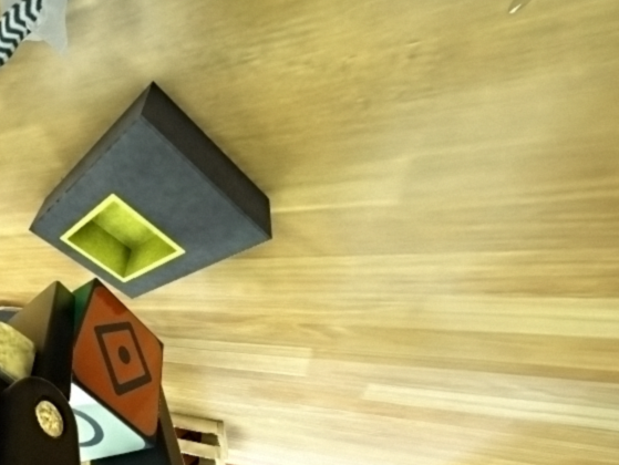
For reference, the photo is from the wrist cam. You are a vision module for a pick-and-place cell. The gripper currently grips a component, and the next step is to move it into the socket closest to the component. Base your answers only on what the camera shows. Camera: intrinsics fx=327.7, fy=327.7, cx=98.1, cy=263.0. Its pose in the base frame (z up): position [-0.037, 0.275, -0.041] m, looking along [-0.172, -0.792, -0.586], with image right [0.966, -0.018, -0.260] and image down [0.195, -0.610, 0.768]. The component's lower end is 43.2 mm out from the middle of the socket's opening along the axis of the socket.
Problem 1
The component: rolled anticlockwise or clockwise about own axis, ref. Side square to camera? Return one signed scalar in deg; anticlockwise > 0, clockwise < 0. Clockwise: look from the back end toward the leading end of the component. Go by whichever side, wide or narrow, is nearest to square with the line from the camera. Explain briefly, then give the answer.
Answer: Across its leading end, its midline runs from (59,299) to (125,359)
Square to the camera, that would run from (46,316) to (141,345)
So it's rolled about 36° clockwise
So: -36

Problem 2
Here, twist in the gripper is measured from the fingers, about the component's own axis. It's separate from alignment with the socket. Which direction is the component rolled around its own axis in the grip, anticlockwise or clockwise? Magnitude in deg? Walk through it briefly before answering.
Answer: Across its leading end, its midline runs from (59,299) to (125,359)
Square in the fingers, that would run from (59,299) to (125,359)
So it's rolled about 0°
So: 0°

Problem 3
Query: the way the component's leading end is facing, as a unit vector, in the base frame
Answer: [-0.05, -0.27, -0.96]

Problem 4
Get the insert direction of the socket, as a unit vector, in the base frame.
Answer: [0.00, 0.00, -1.00]

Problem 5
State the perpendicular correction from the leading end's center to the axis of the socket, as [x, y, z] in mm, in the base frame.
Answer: [-1.8, -10.2, 0.0]

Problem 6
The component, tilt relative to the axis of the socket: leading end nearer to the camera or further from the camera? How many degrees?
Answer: 16° further

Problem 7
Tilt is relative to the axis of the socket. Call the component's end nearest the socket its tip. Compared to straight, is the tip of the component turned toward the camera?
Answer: No

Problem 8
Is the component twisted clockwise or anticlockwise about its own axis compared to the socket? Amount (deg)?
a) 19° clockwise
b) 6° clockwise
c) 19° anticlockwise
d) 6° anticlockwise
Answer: b

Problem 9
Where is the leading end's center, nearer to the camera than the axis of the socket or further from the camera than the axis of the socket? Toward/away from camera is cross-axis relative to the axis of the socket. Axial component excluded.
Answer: nearer

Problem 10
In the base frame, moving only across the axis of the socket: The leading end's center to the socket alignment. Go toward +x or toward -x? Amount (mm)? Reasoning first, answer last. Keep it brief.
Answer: Move to the right ≈ -0.2 mm, along [0.99, -0.16, 0.00]
Move further from the camera ≈ 10.4 mm, along [-0.16, -0.99, 0.00]
x: -0.2 × 0.99 + 10.4 × -0.16 = -1.9 mm
So: 1.9 mm -x

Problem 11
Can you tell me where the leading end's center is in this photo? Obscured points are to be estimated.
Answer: (93,330)

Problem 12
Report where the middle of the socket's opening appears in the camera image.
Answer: (119,244)

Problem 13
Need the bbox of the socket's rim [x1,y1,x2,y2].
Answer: [66, 200, 177, 278]

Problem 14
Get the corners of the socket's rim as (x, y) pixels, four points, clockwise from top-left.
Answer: (66,239), (113,200), (177,250), (123,278)

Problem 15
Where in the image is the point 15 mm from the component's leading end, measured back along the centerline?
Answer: (81,373)

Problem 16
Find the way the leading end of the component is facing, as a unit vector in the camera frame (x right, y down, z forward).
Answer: [0.21, -0.58, 0.79]

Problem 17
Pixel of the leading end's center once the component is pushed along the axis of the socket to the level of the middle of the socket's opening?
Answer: (125,227)
